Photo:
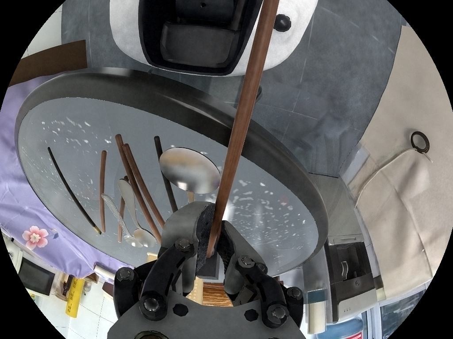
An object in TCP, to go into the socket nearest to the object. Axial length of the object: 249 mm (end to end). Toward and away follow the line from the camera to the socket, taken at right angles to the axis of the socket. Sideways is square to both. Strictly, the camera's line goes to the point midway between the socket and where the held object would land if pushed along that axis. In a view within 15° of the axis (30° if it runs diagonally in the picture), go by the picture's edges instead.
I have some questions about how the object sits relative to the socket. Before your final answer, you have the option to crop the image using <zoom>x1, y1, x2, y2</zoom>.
<zoom>170, 200, 270, 300</zoom>
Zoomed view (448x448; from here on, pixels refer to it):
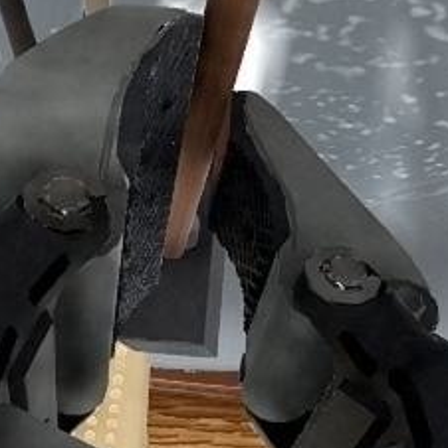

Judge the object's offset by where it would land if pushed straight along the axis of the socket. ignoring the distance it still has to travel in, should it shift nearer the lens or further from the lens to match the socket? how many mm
further from the lens, 3.7 mm

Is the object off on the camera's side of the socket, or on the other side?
the camera's side

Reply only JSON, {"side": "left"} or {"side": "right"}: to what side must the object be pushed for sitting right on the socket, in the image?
{"side": "right"}

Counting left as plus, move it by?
-4.2 mm

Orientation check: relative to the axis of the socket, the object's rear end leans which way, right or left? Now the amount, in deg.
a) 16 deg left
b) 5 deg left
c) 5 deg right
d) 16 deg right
d
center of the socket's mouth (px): [178, 230]
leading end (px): [168, 245]
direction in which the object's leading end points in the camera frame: [-0.18, 0.77, 0.61]
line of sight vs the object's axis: 21 deg
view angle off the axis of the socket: 21 deg
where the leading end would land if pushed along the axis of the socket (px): [171, 249]
